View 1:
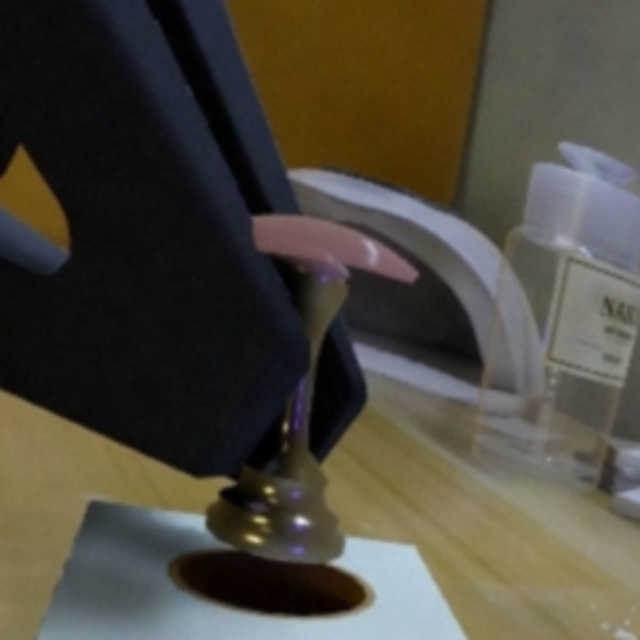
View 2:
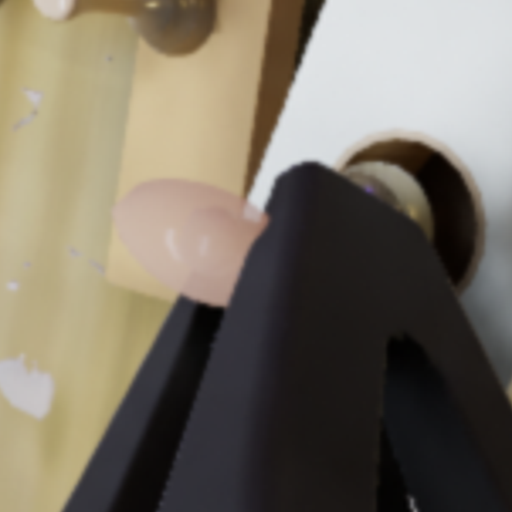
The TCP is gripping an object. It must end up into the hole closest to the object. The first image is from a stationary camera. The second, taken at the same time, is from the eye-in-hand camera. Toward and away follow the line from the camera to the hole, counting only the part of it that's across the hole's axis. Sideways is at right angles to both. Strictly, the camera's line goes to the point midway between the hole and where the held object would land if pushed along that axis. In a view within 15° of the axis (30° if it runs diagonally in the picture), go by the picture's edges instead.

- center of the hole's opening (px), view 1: [277, 581]
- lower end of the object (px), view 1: [276, 542]
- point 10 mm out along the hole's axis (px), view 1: [284, 475]
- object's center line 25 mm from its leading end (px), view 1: [316, 238]
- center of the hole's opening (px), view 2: [398, 224]
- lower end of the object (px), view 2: [380, 226]
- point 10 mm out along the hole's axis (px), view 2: [340, 231]
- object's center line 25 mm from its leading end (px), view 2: [193, 244]
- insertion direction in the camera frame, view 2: [0.54, 0.03, 0.84]
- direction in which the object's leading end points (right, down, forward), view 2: [0.60, 0.02, 0.80]
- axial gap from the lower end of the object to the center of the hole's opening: 0.39 cm
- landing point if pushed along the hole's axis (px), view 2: [401, 224]
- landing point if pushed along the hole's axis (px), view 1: [274, 581]
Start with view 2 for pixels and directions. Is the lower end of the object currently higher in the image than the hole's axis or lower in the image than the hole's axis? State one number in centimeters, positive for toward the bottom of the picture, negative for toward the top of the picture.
0.00
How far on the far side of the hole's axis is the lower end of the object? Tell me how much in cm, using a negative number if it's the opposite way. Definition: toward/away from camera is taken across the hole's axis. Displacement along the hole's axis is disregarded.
-0.04
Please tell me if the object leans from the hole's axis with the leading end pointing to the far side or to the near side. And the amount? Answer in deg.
near side, 4°
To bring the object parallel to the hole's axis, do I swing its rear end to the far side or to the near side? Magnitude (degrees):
near side, 4°
